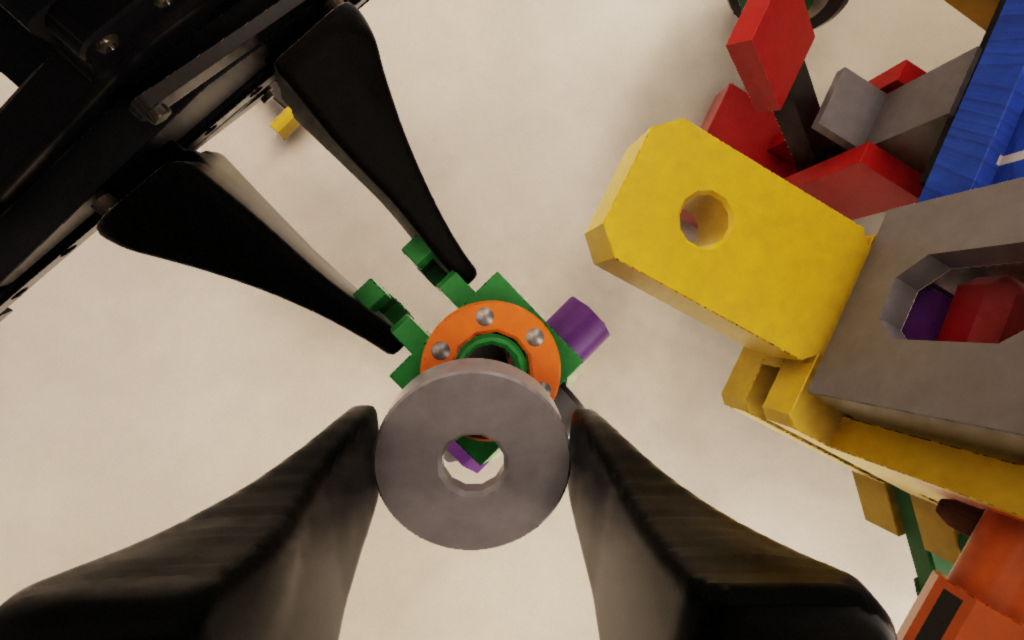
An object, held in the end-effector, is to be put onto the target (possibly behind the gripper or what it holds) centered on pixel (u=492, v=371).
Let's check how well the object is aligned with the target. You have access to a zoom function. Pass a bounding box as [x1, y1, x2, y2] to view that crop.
[180, 150, 650, 620]
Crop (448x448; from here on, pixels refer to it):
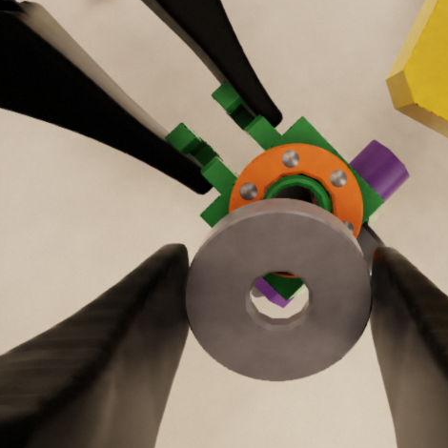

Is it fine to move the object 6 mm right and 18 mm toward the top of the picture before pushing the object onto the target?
Not yet. Tilt the object's back end 4.4° right and 12.6° toward the top of the picture, pivoting on its leading end. Then make that move, and push it straight on.
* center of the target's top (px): (298, 210)
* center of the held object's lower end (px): (280, 280)
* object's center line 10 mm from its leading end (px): (279, 299)
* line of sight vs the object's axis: 27.5°
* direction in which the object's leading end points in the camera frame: [-0.06, -0.21, 0.98]
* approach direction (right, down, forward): [-0.14, 0.01, 0.99]
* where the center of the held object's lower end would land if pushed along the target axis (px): (278, 272)
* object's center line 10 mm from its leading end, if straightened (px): (282, 291)
